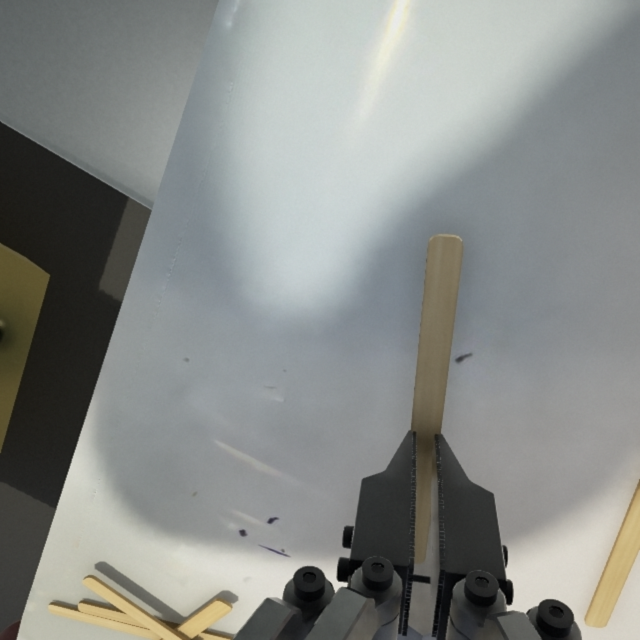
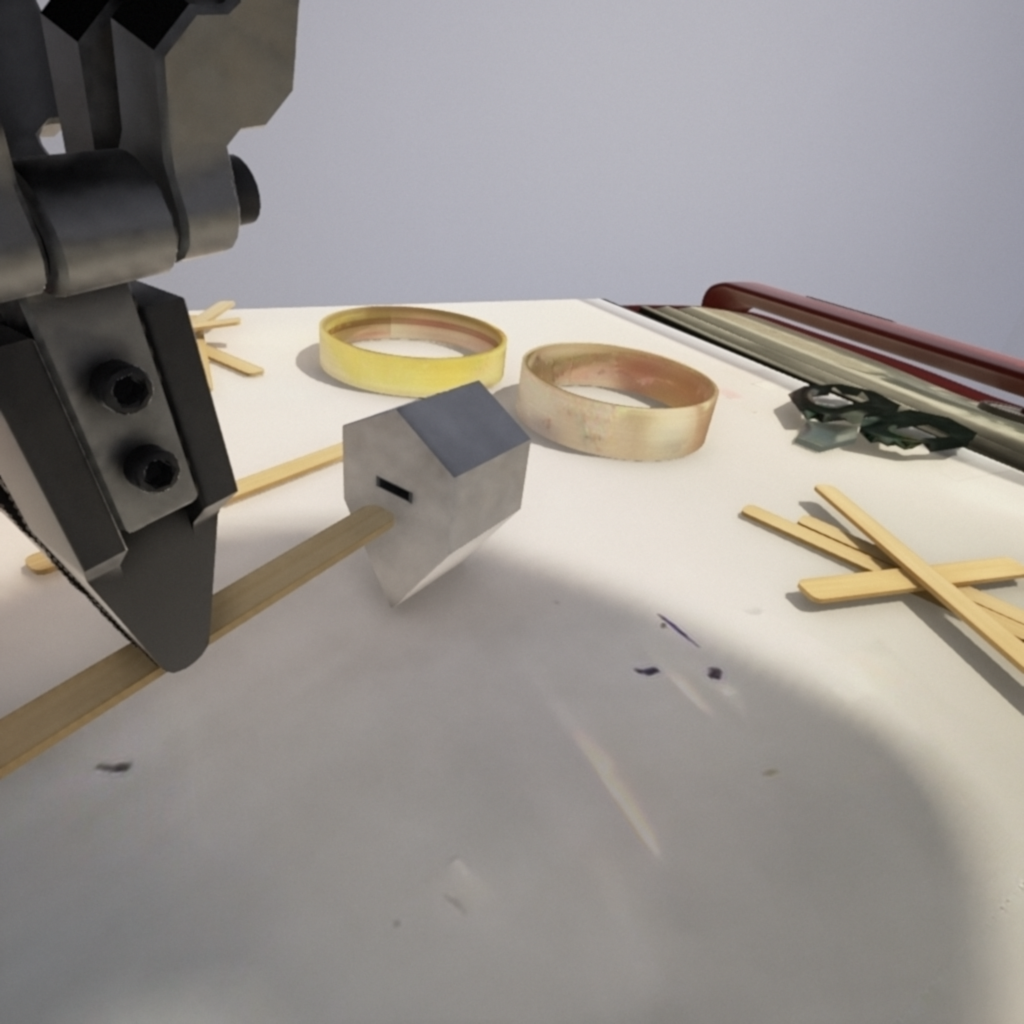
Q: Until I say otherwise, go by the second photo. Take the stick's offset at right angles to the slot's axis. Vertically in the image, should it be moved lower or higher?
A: Higher

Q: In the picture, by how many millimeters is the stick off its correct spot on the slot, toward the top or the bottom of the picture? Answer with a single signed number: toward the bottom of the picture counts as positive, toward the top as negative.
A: +3.7 mm

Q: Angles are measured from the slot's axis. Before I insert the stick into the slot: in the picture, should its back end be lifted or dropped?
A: Lifted

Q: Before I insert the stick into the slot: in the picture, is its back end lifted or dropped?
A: Dropped

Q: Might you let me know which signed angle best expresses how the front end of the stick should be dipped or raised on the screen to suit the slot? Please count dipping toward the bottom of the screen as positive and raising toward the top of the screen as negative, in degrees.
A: +4°

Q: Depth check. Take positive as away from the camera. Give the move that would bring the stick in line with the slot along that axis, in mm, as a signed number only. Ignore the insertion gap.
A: +3.3

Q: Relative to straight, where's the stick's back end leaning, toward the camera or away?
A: It's leaning away from the camera.

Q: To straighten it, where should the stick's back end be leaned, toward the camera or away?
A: It should be leaned toward the camera.
